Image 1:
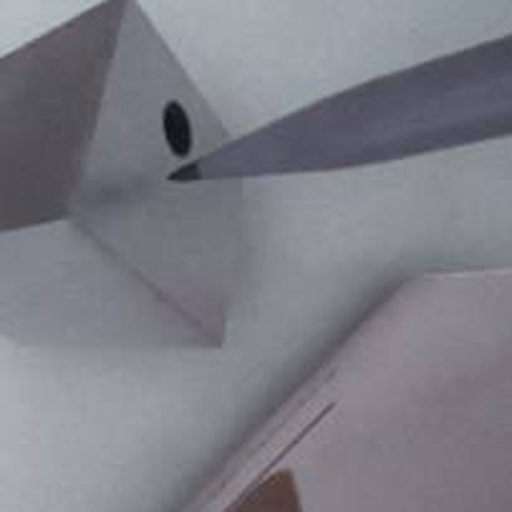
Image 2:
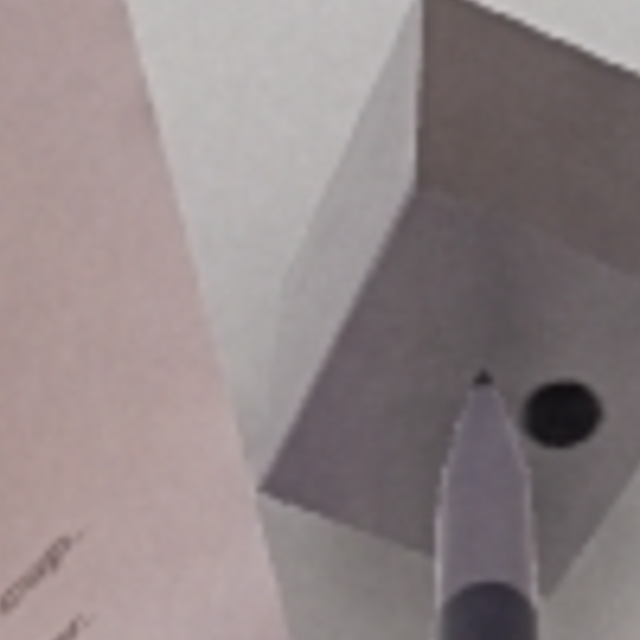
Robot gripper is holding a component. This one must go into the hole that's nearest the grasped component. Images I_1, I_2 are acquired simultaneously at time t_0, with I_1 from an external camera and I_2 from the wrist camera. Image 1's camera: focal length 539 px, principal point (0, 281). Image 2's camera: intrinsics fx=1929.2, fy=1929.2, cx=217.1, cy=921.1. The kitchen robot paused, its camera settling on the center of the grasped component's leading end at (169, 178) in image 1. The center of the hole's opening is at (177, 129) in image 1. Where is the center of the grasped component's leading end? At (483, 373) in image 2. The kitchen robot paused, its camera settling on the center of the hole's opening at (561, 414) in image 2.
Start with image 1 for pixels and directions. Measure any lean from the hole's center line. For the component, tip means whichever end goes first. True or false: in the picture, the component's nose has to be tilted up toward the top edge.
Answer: True

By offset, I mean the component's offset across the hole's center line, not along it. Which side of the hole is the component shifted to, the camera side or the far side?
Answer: The camera side, 8 mm.

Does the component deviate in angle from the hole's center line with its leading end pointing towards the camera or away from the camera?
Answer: away

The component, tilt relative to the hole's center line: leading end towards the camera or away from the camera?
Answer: away
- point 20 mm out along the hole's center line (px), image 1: (342, 79)
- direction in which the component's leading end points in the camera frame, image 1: [-0.62, 0.08, 0.78]
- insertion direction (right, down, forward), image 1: [-0.69, 0.08, 0.72]
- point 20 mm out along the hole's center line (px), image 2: (567, 542)
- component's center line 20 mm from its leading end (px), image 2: (484, 483)
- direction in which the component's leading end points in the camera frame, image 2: [0.09, -0.70, 0.71]
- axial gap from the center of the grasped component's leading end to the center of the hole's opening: 1 mm
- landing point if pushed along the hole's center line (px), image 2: (483, 366)
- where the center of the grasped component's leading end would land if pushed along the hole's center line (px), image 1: (160, 179)

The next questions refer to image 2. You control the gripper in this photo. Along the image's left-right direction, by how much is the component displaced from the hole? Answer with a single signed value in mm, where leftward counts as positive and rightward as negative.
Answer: +8 mm

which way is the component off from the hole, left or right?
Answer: left

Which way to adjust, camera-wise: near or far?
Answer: Far.

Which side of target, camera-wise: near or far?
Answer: Near.
